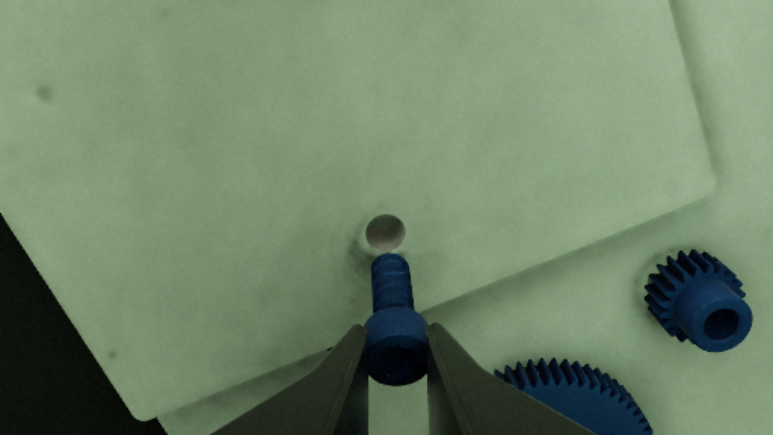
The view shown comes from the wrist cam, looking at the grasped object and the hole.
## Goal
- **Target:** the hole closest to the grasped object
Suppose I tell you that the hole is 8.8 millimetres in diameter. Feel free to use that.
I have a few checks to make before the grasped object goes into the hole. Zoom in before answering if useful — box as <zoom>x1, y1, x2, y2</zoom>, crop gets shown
<zoom>260, 220, 460, 420</zoom>
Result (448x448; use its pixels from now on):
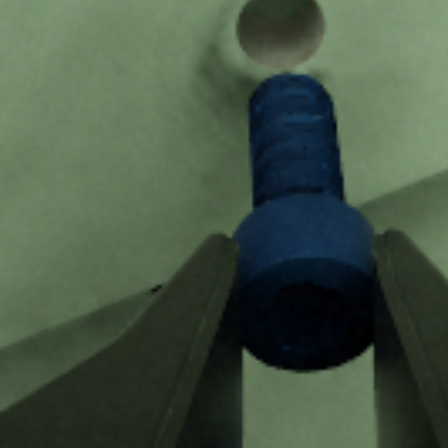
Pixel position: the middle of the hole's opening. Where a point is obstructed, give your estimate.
[281, 28]
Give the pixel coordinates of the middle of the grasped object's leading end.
[291, 108]
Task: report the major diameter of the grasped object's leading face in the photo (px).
86 px
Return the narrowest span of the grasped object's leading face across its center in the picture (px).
70 px
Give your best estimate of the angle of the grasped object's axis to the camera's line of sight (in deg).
36°
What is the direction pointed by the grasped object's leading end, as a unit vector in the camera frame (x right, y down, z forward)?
[-0.05, -0.54, 0.84]
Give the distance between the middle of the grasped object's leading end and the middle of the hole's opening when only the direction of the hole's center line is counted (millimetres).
15.8 mm
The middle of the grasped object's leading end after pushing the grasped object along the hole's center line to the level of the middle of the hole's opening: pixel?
[280, 43]
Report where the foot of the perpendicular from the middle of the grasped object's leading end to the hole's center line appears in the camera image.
[292, 92]
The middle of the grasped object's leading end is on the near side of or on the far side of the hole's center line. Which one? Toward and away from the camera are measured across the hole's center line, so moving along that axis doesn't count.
far side
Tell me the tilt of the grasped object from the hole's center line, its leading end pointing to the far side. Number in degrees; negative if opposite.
-11
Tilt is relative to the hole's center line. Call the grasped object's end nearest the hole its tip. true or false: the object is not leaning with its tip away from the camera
true
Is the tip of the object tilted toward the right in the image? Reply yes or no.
yes
